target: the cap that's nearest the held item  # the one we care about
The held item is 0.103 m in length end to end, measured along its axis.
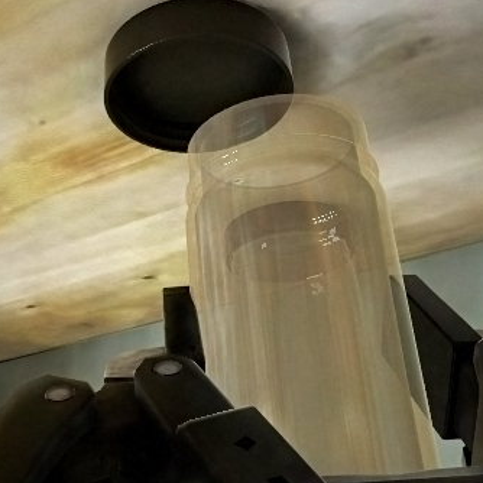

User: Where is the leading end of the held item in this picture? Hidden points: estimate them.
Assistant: (275, 148)

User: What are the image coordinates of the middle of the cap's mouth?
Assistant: (198, 101)

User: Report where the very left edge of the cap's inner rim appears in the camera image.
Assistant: (109, 111)

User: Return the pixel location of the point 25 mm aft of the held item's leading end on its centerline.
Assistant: (287, 237)

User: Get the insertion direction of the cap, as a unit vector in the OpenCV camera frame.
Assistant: [-0.04, -0.90, 0.42]

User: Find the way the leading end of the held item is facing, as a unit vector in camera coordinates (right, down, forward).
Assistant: [-0.05, -0.91, 0.41]

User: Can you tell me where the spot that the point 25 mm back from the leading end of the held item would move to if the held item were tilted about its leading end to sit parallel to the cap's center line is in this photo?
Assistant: (286, 237)

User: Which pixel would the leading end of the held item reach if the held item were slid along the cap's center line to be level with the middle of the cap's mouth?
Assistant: (269, 99)

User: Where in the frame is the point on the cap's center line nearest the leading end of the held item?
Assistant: (201, 150)

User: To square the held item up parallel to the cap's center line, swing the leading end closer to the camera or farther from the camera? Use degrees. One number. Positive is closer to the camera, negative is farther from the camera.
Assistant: -0.9

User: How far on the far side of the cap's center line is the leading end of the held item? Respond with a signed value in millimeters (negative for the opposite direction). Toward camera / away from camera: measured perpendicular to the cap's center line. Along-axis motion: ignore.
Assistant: 2.6

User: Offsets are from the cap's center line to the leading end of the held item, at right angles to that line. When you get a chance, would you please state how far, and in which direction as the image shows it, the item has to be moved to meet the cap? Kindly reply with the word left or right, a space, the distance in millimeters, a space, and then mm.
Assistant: left 18.5 mm

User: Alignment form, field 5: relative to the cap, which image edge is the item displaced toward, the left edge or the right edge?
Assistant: Right edge
